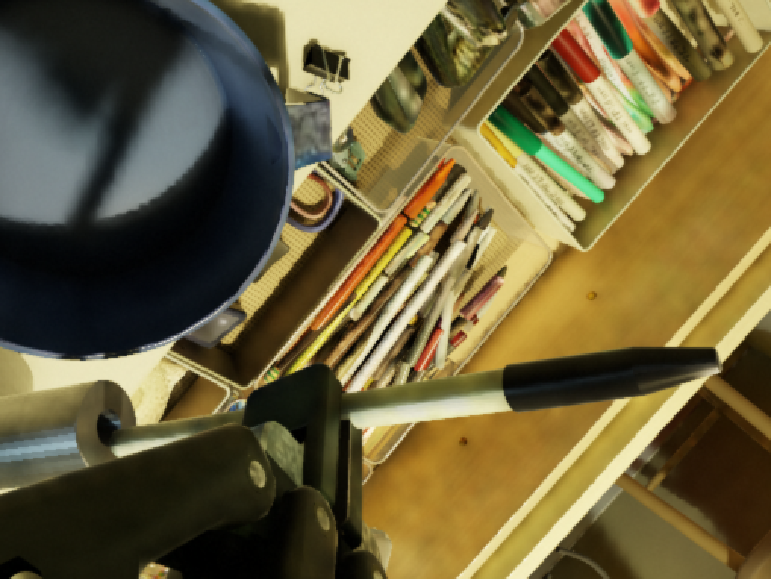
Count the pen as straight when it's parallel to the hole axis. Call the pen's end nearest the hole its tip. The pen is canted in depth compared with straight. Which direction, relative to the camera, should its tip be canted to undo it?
Toward the camera

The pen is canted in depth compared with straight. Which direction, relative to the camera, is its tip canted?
Away from the camera

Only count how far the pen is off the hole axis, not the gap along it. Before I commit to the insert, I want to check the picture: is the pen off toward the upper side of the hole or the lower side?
It's off toward the lower side in the picture.

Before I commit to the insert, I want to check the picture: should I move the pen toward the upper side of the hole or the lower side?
Move it toward the upper side in the picture.

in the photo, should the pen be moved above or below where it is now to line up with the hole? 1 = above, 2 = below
1
